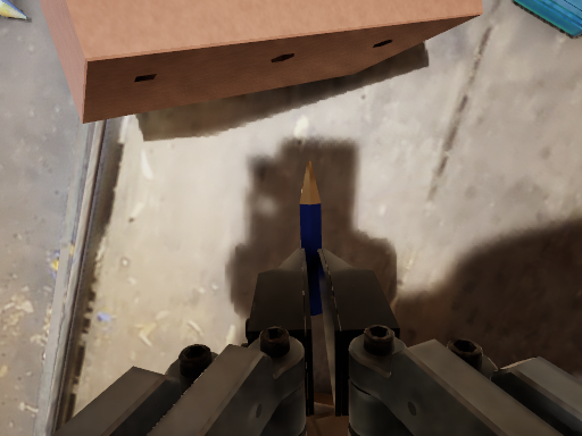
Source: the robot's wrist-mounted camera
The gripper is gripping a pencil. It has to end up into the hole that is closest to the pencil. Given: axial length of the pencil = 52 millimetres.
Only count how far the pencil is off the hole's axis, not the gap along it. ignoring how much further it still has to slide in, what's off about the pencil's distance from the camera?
it's too close

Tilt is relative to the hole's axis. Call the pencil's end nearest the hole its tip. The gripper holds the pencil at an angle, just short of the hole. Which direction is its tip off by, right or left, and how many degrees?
Right, 13 degrees
